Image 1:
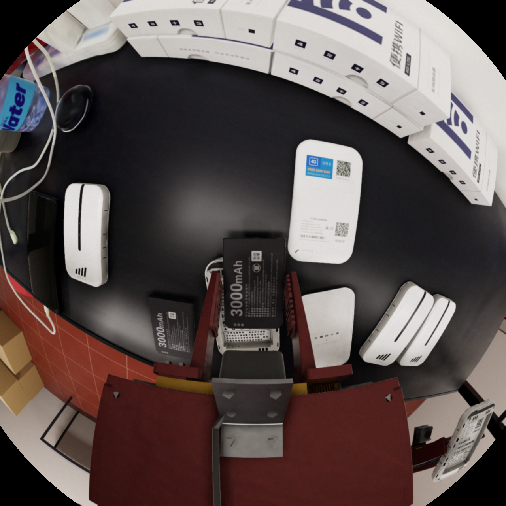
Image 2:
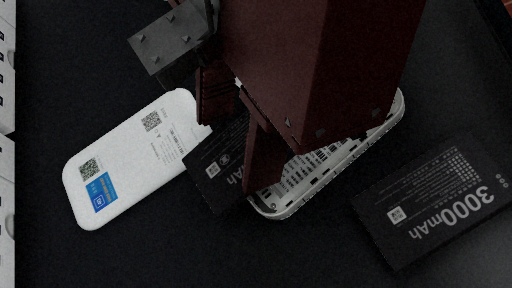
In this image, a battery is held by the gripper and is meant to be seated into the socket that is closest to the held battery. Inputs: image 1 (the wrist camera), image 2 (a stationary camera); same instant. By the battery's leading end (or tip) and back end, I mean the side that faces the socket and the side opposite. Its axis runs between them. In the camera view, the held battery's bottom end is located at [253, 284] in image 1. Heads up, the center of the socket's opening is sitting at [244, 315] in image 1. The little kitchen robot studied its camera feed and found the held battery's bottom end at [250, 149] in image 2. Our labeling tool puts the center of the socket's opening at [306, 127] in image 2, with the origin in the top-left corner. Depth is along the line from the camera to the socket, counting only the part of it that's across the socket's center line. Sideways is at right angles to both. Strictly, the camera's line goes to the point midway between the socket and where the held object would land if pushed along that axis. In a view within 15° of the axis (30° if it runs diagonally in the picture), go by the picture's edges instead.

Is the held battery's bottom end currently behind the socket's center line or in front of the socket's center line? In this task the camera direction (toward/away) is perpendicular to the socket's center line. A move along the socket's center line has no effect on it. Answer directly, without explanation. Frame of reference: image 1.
In front
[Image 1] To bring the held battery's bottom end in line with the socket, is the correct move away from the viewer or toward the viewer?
Away
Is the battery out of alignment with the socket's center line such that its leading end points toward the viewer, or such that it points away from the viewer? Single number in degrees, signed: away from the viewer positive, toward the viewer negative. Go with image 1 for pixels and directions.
7
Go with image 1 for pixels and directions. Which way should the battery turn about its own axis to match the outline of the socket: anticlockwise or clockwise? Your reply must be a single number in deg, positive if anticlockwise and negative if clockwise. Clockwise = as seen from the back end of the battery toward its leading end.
5
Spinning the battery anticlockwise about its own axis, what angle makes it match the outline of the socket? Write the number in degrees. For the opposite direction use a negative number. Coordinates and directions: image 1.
5
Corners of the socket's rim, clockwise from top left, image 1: [211, 277], [270, 273], [273, 346], [223, 348]
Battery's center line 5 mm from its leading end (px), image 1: [253, 285]
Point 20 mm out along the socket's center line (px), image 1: [243, 328]
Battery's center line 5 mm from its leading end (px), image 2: [246, 146]
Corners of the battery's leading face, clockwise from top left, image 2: [186, 162], [277, 81], [321, 134], [221, 220]
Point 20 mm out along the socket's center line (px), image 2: [295, 111]
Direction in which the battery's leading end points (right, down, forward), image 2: [0.46, 0.36, 0.81]
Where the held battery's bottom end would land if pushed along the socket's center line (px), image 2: [253, 153]
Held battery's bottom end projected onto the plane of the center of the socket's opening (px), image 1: [253, 281]
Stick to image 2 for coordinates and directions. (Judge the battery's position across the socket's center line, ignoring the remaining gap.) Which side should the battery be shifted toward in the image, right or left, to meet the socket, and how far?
Right, 34 mm
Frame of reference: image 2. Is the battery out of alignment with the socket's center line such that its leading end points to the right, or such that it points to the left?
Right
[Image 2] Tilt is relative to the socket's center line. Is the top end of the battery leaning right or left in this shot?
Left.
